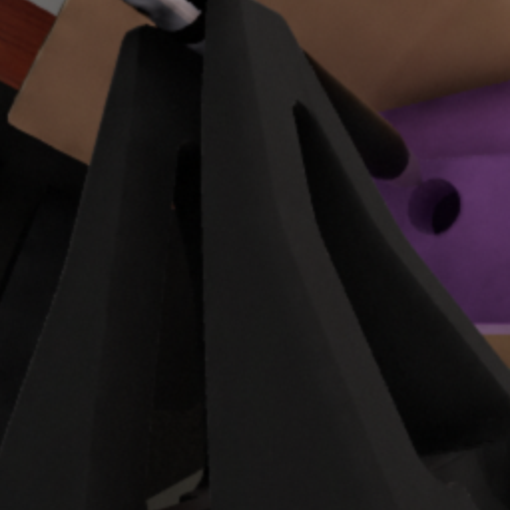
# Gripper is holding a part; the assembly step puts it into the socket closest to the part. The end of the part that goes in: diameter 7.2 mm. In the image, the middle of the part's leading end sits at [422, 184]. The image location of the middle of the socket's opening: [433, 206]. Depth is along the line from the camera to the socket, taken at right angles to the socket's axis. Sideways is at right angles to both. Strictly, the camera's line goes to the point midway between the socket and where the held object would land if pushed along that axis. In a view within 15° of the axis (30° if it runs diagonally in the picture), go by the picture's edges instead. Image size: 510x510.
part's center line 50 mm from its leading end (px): [287, 81]
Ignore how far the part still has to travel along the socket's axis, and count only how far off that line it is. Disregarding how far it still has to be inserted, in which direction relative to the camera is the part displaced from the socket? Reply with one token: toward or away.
away
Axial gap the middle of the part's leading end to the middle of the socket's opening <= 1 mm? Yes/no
yes
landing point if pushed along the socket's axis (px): [422, 184]
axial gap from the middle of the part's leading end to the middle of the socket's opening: 0 mm
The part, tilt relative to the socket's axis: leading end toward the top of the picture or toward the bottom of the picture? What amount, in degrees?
down, 4°
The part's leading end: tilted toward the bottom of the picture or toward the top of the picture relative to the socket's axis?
down
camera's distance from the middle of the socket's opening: 18.1 cm
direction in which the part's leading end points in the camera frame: [0.48, 0.38, 0.79]
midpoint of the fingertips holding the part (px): [203, 20]
